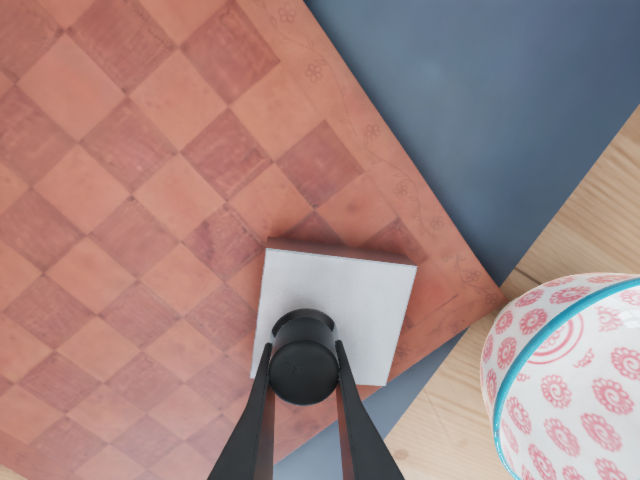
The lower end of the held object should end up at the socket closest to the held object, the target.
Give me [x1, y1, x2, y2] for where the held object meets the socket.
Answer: [230, 280, 360, 410]
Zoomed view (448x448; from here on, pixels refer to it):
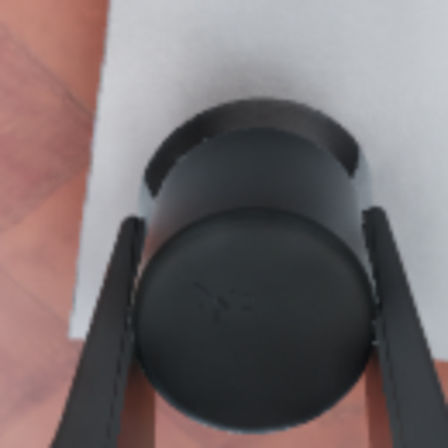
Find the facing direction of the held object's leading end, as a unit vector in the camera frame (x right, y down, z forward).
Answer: [-0.03, -0.19, 0.98]
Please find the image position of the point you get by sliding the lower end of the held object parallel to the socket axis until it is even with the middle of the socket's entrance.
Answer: (256, 204)
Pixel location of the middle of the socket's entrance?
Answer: (257, 203)
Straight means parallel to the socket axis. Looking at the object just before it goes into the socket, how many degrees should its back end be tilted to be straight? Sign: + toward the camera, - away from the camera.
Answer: -6.8°
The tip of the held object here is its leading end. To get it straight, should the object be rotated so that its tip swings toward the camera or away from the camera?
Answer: Toward the camera
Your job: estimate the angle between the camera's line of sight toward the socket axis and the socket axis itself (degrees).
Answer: 34.6°
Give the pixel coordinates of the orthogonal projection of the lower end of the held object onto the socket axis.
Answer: (259, 222)
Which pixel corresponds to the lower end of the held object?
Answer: (258, 224)
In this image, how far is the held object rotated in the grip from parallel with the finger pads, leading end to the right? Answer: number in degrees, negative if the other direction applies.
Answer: 0.5
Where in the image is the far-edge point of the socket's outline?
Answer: (267, 301)
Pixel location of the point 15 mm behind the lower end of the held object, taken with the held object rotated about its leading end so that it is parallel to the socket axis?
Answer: (266, 297)
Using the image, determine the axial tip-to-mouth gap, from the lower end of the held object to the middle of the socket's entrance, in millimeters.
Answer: 4.5 mm
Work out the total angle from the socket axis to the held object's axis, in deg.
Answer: 8.1°
